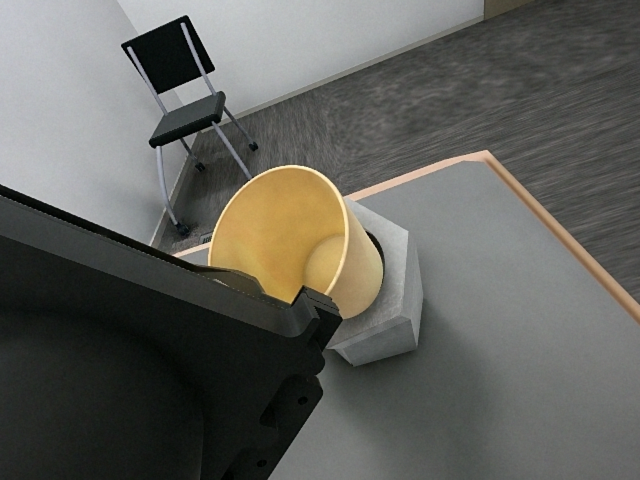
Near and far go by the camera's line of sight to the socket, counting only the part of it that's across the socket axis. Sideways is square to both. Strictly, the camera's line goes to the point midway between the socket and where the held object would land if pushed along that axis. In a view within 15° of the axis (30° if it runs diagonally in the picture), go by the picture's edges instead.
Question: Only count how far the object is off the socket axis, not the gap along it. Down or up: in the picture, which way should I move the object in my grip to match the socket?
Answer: up

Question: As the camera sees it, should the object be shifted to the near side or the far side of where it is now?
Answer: the far side

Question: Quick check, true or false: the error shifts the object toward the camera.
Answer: True

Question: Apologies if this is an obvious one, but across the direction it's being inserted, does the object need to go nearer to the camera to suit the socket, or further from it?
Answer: further
